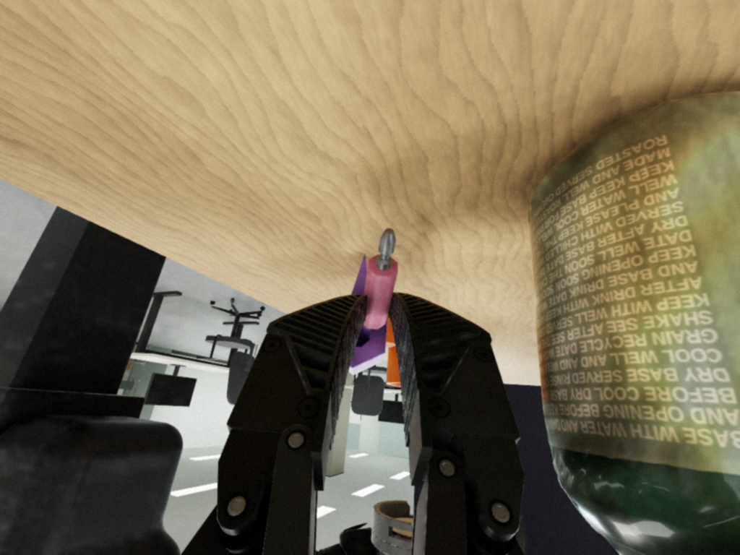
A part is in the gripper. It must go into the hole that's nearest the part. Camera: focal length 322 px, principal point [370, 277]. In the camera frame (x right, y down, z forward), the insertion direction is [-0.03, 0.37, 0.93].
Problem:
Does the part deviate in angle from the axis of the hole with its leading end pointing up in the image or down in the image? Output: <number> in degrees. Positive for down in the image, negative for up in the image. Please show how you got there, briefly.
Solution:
Leading end at [373, 318]
50 mm back along its center line: [387, 242]
If it were straight, that would be at [379, 281]
The difference has a component of 42.7 px up in the image
At about 2.56 px/mm, that's 42.7 / 2.56 = 16.7 mm
Its back end leans asin(16.7 / 50) = 20° that way, so its leading end points down in the image
=> 20
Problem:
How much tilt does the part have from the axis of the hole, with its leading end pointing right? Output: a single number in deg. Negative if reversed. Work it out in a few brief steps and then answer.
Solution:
Leading end at [373, 318]
50 mm back along its center line: [387, 242]
If it were straight, that would be at [379, 281]
The difference has a component of 9.0 px right
At about 2.8 px/mm, that's 9.0 / 2.8 = 3.2 mm
Its back end leans asin(3.2 / 50) = 4° that way, so its leading end points left
=> -4
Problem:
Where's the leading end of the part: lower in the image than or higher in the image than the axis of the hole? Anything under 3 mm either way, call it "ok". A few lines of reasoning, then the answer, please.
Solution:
Leading end at [373, 318], hole at [356, 331]
Gap along the axis ≈ 2.6 mm
Pushed straight in, it lands at [372, 320]
Its miss has a component of 11.9 px up in the image
Scale that way ≈ 2.01 px/mm
Offset = 11.9 / 2.01 = 5.9 mm
=> Higher
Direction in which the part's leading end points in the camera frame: [-0.10, 0.66, 0.75]
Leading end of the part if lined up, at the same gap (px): [356, 330]
